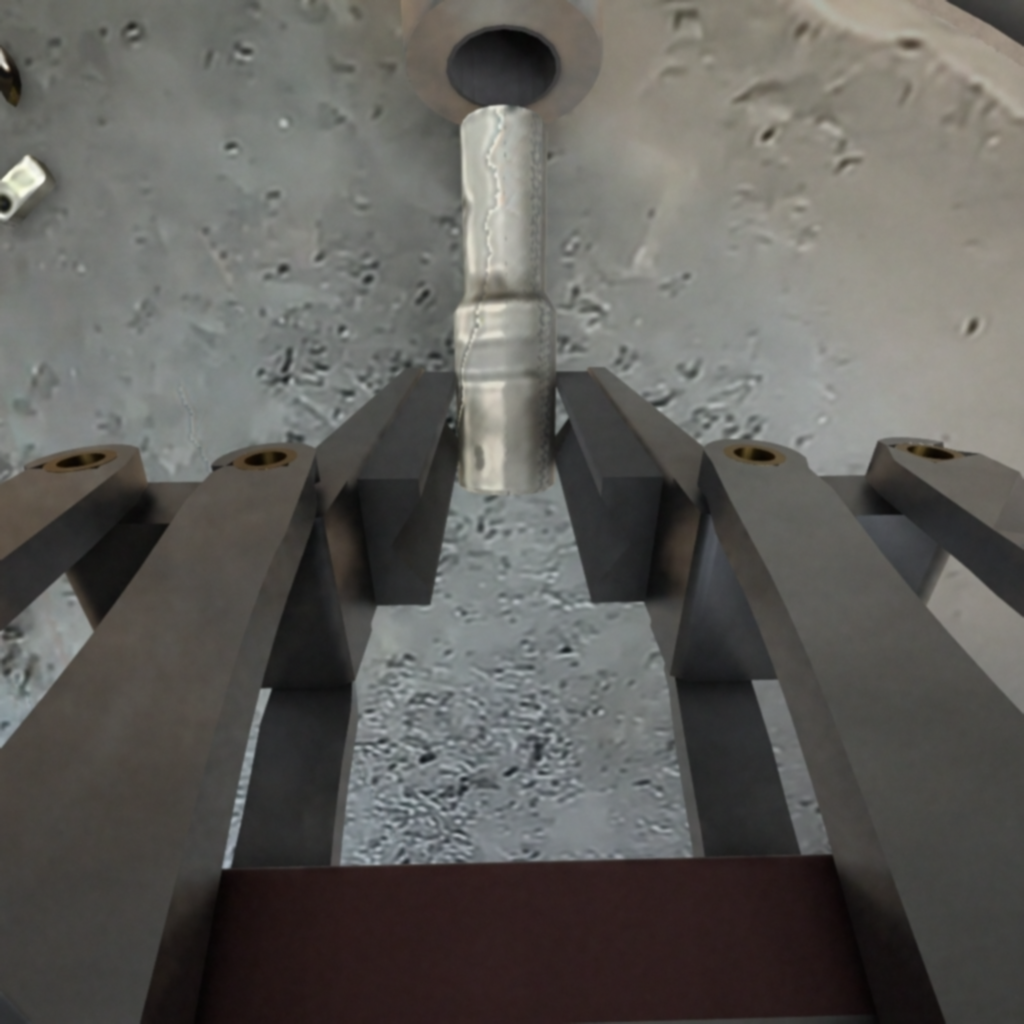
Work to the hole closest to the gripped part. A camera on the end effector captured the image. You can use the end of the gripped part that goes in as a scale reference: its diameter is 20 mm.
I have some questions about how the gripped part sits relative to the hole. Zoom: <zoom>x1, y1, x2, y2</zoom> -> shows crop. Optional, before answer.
<zoom>240, 0, 790, 550</zoom>
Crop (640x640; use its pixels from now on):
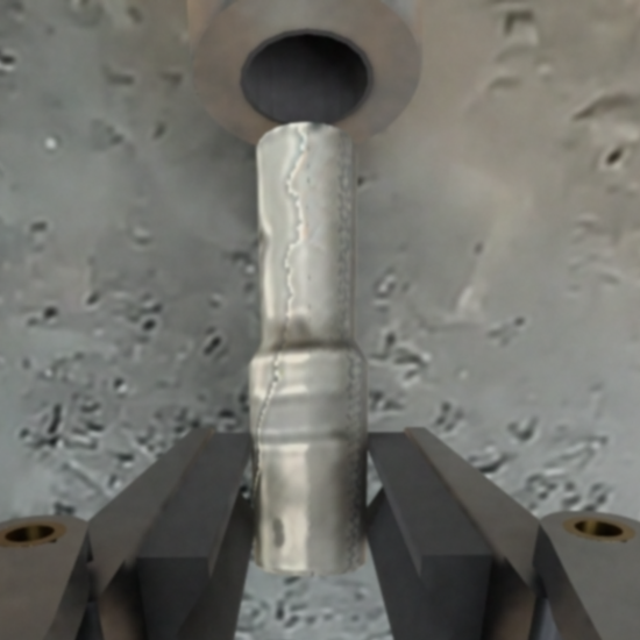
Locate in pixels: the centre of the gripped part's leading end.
(306, 148)
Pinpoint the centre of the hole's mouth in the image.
(306, 83)
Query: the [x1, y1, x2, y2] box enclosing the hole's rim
[245, 34, 367, 124]
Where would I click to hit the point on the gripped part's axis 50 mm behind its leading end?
(309, 440)
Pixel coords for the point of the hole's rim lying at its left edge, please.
(245, 85)
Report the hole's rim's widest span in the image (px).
122 px
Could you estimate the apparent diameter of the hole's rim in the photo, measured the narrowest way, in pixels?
90 px
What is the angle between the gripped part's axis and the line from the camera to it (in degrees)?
67 deg
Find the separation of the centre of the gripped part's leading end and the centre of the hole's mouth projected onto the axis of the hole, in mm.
9 mm
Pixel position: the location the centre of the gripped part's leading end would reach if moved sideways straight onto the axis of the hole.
(308, 139)
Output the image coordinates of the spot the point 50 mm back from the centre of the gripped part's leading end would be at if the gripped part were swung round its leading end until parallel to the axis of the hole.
(314, 437)
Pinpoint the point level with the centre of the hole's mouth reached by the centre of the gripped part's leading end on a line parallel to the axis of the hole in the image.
(305, 93)
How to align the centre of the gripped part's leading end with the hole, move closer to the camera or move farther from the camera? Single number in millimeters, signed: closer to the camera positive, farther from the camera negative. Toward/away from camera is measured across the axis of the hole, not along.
2
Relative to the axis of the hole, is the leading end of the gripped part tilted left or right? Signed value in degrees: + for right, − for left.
1
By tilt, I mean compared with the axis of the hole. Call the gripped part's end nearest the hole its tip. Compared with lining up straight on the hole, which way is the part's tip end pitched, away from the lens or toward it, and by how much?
Toward the lens, 7°
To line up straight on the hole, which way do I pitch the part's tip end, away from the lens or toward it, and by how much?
Away from the lens, 7°
